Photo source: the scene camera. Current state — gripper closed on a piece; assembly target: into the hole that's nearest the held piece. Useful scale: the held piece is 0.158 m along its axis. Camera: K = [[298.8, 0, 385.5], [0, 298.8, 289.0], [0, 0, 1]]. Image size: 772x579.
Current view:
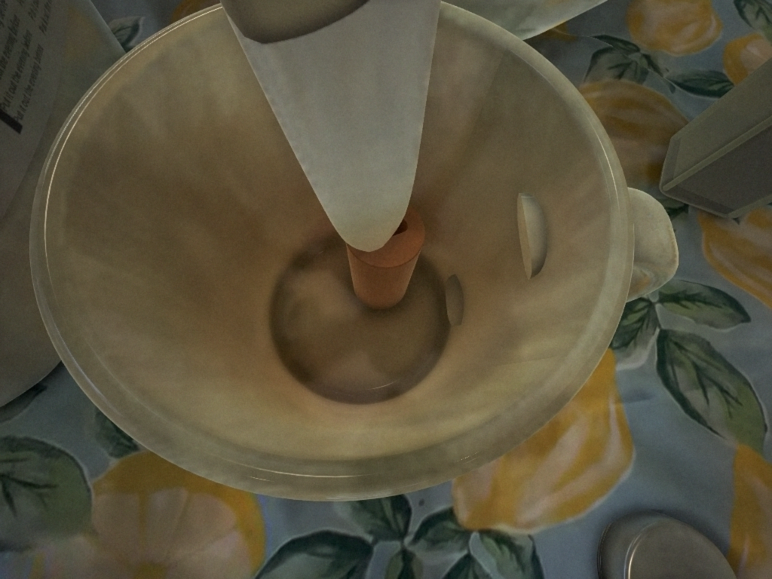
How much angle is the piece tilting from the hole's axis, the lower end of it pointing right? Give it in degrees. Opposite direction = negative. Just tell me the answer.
+1

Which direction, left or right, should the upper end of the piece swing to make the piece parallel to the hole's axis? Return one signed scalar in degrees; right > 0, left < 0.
+1

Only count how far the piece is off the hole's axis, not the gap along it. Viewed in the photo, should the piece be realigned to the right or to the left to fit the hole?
Right

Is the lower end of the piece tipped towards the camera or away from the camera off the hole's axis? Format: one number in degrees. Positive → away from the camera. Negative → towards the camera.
+14

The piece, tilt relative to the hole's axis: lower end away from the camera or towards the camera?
away

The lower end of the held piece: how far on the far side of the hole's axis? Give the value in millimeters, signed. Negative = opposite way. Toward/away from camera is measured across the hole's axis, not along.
-9.6

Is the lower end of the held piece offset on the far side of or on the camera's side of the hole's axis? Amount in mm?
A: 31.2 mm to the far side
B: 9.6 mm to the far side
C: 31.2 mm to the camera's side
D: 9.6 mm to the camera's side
D
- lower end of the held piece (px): [374, 246]
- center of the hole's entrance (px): [384, 230]
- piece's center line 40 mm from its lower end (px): [365, 178]
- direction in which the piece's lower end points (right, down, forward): [-0.01, 0.06, 1.00]
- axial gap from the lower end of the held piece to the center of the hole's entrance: 8.7 mm
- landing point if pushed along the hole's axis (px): [373, 260]
